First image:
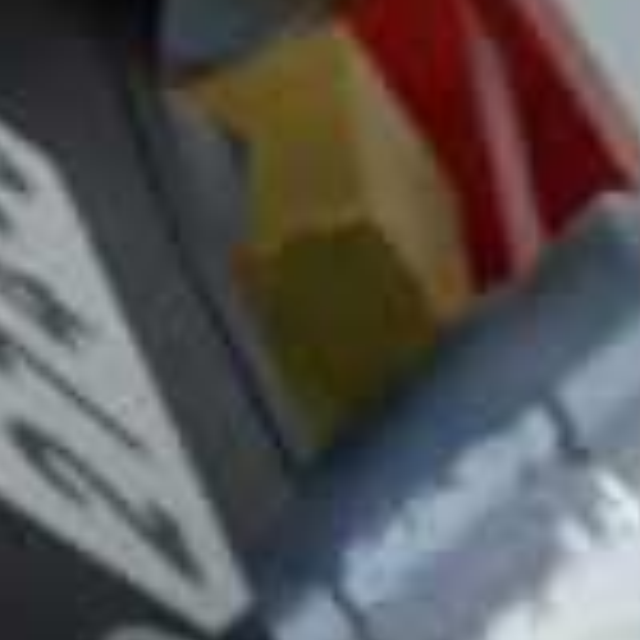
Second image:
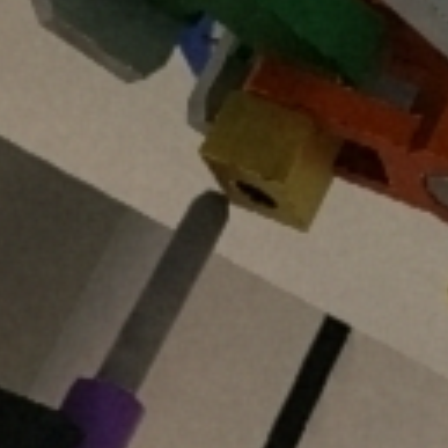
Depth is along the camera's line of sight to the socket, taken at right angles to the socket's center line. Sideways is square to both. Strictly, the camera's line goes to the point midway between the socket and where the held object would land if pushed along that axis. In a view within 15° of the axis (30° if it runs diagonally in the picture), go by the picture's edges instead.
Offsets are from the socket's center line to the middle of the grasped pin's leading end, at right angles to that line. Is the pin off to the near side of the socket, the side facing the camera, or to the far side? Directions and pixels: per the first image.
near
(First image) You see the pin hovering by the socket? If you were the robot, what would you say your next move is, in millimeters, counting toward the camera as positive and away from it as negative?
-9.1 mm
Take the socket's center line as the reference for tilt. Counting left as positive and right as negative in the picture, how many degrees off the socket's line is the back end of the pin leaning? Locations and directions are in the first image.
12°
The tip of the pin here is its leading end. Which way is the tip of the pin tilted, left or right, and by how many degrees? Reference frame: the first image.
Right, 12 degrees
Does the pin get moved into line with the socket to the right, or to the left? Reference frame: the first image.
left
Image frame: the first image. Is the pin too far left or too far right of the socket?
right
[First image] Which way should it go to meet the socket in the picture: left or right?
Left
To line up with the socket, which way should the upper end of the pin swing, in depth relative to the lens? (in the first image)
Toward the lens
